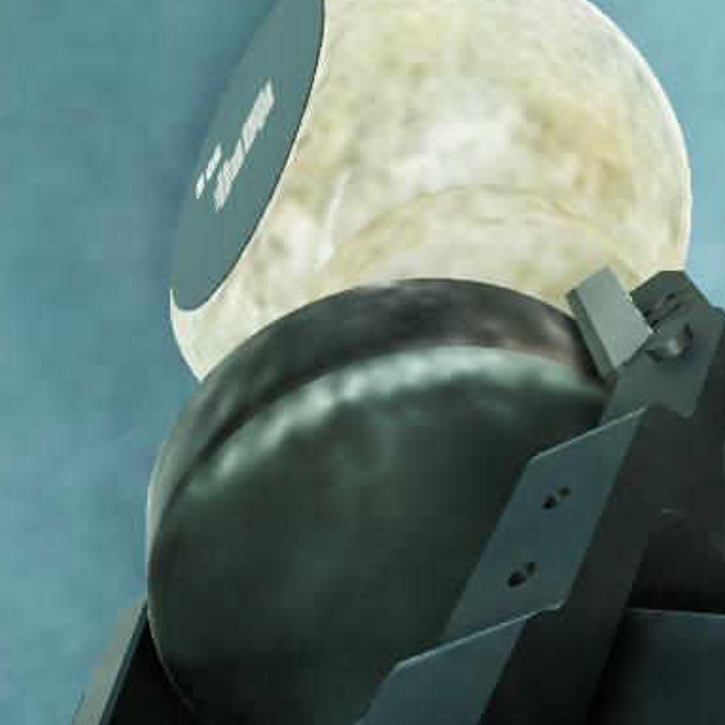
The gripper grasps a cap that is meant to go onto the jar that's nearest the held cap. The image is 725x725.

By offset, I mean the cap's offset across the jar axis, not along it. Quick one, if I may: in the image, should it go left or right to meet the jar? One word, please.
right

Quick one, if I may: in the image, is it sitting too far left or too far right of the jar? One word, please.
left

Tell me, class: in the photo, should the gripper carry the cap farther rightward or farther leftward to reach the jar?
It should carry it farther rightward.

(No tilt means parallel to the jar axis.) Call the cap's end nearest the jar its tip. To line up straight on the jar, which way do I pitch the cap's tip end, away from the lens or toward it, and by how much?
Toward the lens, 4°

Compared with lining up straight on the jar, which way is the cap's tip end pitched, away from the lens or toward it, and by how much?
Away from the lens, 4°
